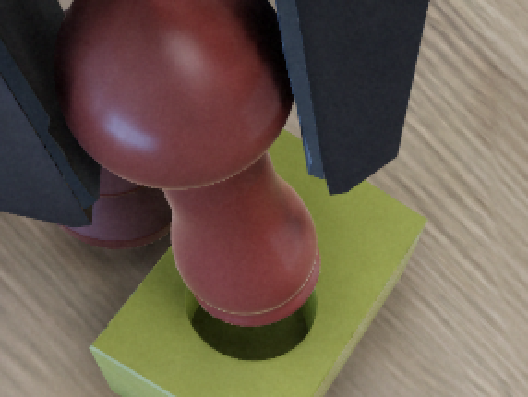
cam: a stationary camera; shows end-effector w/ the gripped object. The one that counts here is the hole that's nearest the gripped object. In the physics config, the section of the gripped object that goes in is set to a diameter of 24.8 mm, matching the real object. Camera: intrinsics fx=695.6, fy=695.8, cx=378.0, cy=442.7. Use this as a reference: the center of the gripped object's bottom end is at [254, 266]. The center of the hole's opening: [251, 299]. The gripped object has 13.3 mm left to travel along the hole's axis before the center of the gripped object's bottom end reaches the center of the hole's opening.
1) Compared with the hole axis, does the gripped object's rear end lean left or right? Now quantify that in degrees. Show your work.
Leading end at [254, 266]
50 mm back along its center line: [167, 51]
If it were straight, that would be at [265, 56]
The difference has a component of 99.9 px left
At about 8.94 px/mm, that's 99.9 / 8.94 = 11.2 mm
Its rear end leans asin(11.2 / 50) = 13° that way, so its leading end points right
=> Left, 13°
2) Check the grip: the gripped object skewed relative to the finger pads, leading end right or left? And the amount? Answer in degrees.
Right, 1°
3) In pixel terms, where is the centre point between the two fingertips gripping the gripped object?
[207, 158]
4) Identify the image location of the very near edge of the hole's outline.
[248, 360]
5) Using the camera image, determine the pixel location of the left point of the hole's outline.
[184, 293]
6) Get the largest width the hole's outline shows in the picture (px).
133 px
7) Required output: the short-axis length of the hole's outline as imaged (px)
118 px
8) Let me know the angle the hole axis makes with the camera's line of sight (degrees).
26°
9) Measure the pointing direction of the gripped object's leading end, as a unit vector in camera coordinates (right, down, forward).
[0.03, 0.25, 0.97]
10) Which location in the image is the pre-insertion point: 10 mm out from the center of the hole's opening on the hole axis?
[253, 275]
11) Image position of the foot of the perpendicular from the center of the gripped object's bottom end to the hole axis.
[253, 267]
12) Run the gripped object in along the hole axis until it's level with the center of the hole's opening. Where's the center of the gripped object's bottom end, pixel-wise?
[253, 299]
